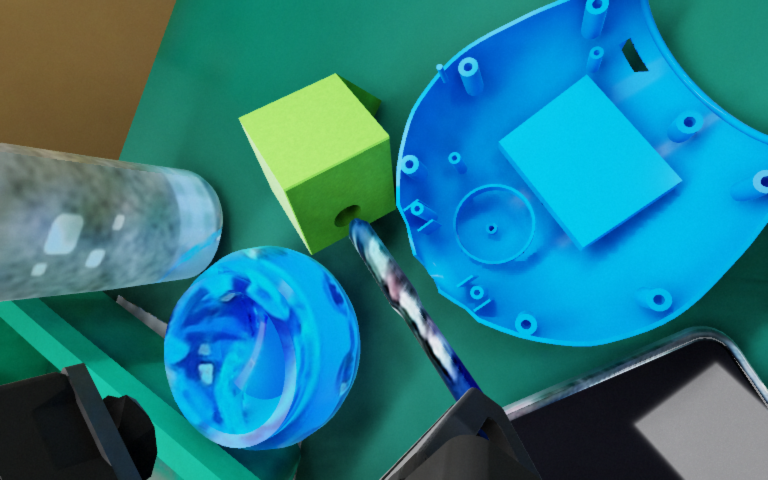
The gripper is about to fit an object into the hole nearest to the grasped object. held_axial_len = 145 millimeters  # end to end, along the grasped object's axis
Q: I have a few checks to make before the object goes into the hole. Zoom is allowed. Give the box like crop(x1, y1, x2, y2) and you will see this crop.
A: crop(310, 180, 420, 290)
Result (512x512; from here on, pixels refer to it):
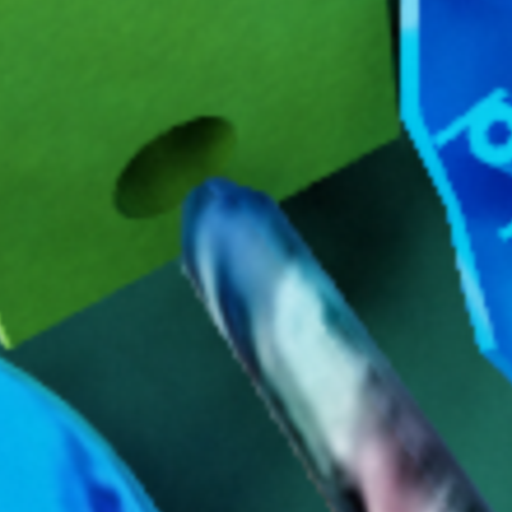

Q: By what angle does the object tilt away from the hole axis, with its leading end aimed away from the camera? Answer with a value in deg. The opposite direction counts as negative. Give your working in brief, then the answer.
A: Leading end at [203, 197]
30 mm back along its center line: [335, 395]
If it were straight, that would be at [348, 404]
The difference has a component of 13.3 px nearer to the camera
At about 4.28 px/mm, that's 13.3 / 4.28 = 3.1 mm
Its back end leans asin(3.1 / 30) = 6° that way, so its leading end points further from the camera
Final answer: 6

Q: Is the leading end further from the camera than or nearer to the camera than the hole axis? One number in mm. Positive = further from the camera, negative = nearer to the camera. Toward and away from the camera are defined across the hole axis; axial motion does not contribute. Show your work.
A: Leading end at [203, 197], hole at [175, 168]
Gap along the axis ≈ 2.6 mm
Pushed straight in, it lands at [192, 180]
Its miss has a component of 19.4 px further from the camera
Scale that way ≈ 5.06 px/mm
Offset = 19.4 / 5.06 = 3.8 mm
Final answer: 3.8

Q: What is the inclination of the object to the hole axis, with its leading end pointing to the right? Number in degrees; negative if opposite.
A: 1
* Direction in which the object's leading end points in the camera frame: [-0.47, -0.68, 0.56]
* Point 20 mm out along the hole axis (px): [269, 304]
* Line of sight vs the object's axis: 52 degrees
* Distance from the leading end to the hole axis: 3.9 mm
